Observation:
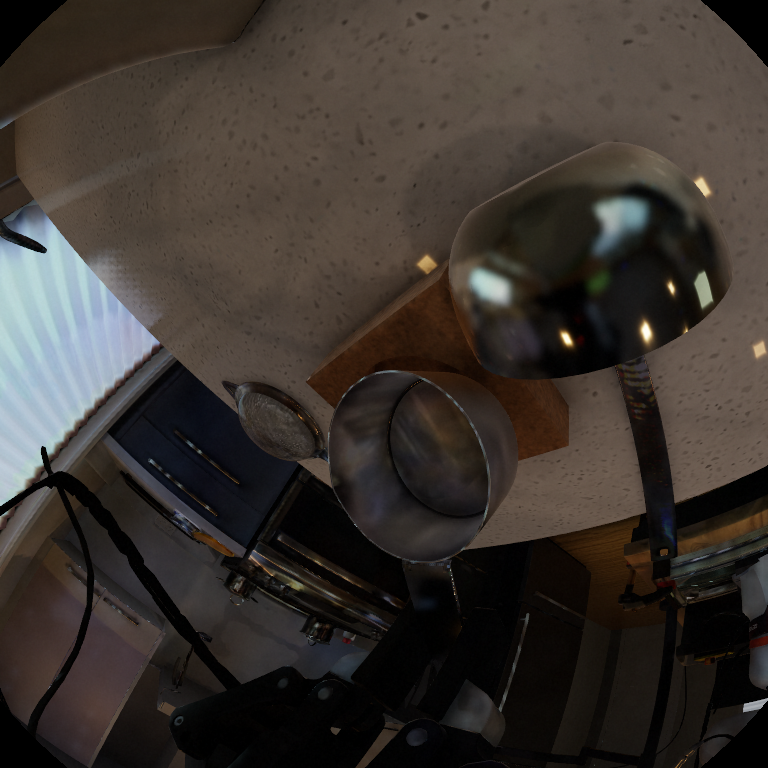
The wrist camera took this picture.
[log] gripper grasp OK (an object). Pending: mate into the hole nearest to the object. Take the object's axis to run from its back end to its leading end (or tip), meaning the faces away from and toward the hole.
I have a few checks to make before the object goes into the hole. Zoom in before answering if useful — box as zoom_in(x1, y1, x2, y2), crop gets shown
zoom_in(240, 240, 670, 670)
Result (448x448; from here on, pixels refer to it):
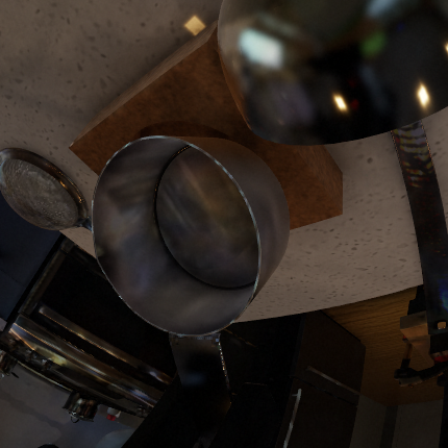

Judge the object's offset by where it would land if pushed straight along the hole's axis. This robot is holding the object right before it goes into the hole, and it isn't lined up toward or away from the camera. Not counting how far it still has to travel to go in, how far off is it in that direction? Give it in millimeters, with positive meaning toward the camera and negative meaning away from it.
+12.2 mm

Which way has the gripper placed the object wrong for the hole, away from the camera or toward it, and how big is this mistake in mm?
Toward the camera, 12.2 mm.

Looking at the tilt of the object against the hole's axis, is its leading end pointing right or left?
right

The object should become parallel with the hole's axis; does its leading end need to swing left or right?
left

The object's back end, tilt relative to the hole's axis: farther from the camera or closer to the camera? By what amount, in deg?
closer, 27°

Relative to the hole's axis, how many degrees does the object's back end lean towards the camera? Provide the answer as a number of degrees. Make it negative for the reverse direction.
27

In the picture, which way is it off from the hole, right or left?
right

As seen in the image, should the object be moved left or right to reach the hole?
Left
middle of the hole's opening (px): (192, 181)
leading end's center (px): (215, 217)
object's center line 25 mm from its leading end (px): (166, 240)
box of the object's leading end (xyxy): [154, 137, 290, 290]
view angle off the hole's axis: 50°
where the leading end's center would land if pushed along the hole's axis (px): (230, 171)
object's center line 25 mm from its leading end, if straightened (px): (191, 285)
